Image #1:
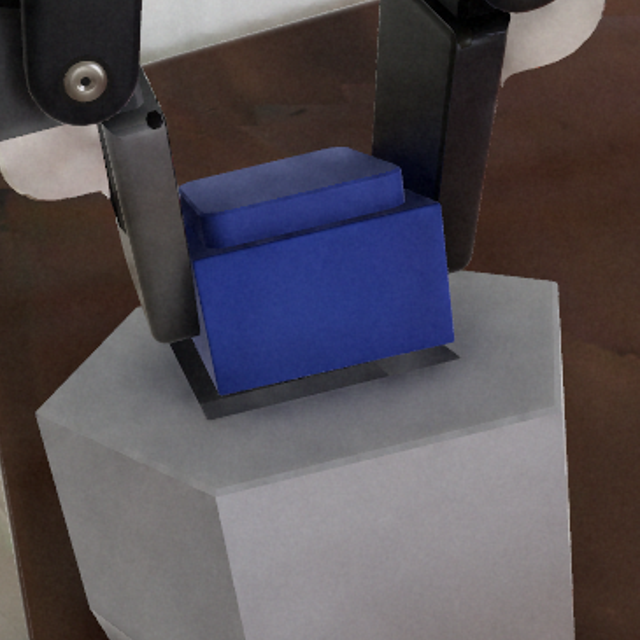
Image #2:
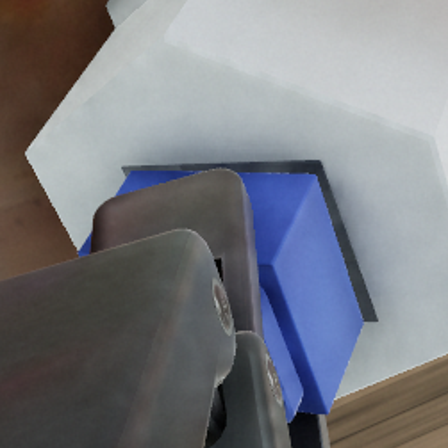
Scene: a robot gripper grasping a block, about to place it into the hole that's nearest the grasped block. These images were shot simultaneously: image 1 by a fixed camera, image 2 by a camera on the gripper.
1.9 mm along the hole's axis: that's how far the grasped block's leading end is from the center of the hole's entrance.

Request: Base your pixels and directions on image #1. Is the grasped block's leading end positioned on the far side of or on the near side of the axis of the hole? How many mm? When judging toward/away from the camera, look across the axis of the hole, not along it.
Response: Near side, 0.5 mm

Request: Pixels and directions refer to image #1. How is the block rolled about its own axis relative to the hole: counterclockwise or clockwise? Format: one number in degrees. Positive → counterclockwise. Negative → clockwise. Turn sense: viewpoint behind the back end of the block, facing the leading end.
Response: -2.0

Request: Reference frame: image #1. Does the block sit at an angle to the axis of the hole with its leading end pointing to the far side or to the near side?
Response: Near side

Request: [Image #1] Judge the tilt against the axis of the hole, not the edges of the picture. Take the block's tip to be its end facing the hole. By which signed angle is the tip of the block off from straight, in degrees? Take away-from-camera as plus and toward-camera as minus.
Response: -1.6°

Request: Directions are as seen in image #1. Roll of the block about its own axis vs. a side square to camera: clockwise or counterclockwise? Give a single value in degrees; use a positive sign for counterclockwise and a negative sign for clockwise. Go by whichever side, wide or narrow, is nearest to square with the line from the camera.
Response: 12.2
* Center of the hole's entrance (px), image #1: (295, 344)
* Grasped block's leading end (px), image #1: (304, 332)
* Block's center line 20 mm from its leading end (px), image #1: (282, 202)
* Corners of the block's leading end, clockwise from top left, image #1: (184, 324), (372, 280), (456, 342), (219, 397)
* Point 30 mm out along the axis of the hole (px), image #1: (262, 148)
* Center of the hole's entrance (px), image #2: (251, 245)
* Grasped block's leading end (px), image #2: (249, 246)
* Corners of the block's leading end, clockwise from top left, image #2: (130, 168), (316, 172), (365, 323), (192, 308)
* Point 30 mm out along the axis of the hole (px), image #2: (181, 389)
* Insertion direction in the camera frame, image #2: [0.33, -0.65, 0.68]
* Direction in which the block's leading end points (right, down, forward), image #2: [0.36, -0.65, 0.67]
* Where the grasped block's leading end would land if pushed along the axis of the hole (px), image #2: (253, 238)
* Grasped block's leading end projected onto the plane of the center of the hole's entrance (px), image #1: (306, 344)

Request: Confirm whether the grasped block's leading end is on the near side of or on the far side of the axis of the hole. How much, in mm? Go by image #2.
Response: Near side, 1.7 mm
